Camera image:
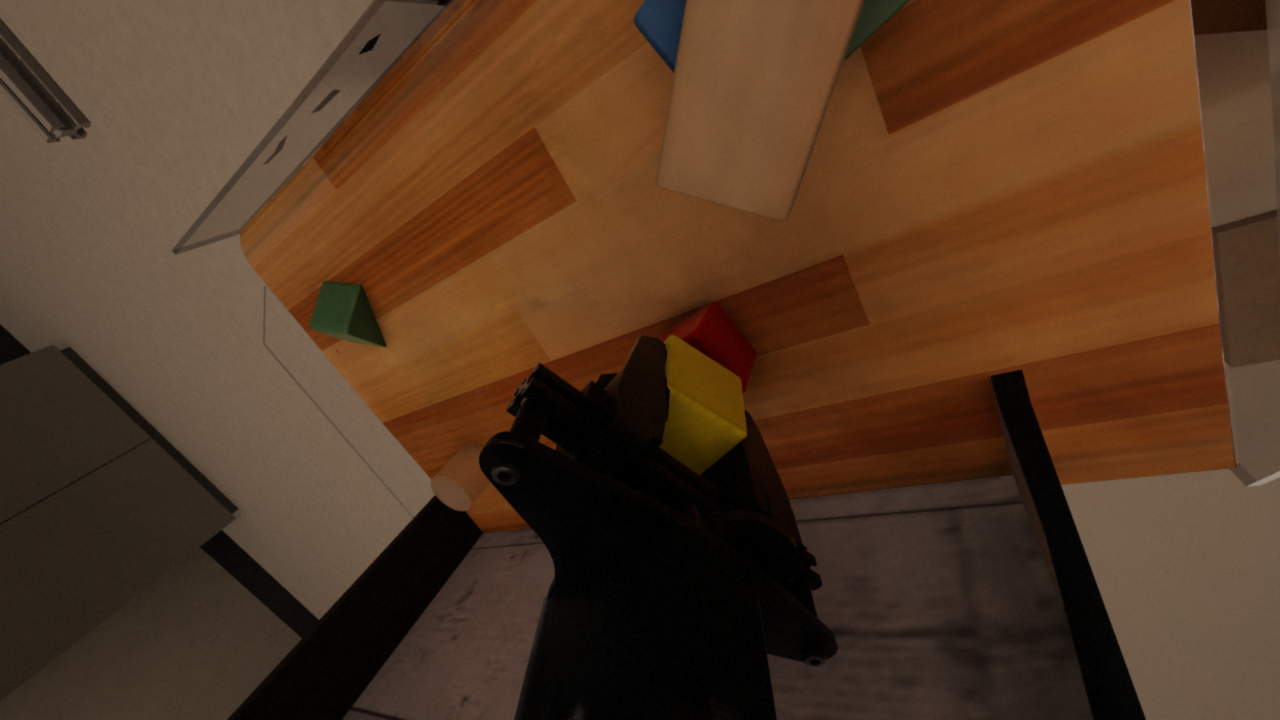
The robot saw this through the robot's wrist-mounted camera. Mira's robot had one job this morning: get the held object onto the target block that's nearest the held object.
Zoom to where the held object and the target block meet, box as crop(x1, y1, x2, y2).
crop(580, 270, 800, 490)
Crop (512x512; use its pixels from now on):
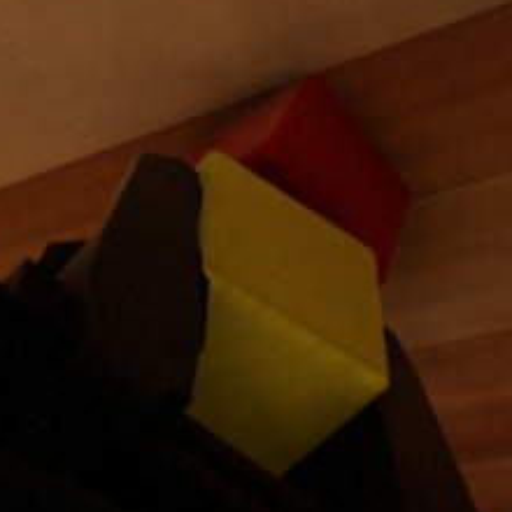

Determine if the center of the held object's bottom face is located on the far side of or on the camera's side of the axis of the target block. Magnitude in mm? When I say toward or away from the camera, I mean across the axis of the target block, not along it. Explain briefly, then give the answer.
Leading end at (235, 261), target block at (258, 255)
Gap along the axis ≈ 12.6 mm
Pushed straight on, it lands at (258, 217)
Its miss has a component of 33.1 px towards the camera
Scale that way ≈ 5.0 px/mm
Offset = 33.1 / 5.0 = 6.6 mm
=> Camera's side, 6.6 mm

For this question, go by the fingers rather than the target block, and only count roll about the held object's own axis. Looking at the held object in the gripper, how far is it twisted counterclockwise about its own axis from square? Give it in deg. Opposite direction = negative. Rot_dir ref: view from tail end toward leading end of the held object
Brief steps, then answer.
Across its leading end, its midline runs from (153, 211) to (314, 310)
Square in the fingers, that would run from (160, 204) to (306, 316)
So it's rolled about 6° counterclockwise
=> +6

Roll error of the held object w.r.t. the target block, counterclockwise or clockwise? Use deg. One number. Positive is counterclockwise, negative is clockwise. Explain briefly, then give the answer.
Across its leading end, its midline runs from (153, 211) to (314, 310)
Matched to the target block, that would run from (168, 197) to (298, 321)
So it's rolled about 13° counterclockwise
=> +13

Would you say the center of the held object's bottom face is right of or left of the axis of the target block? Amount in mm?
Left, 2.8 mm

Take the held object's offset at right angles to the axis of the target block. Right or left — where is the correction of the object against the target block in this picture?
Right

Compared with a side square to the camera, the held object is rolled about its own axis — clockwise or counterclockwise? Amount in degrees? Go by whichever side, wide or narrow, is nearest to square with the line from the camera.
Clockwise, 35 degrees

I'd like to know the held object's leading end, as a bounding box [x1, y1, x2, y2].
[99, 143, 377, 365]

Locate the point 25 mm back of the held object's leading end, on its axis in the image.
(229, 376)

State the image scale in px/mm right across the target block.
6.2

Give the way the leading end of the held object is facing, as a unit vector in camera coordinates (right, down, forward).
[0.10, -0.57, 0.82]

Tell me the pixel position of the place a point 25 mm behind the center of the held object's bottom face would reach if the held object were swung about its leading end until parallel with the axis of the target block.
(182, 365)
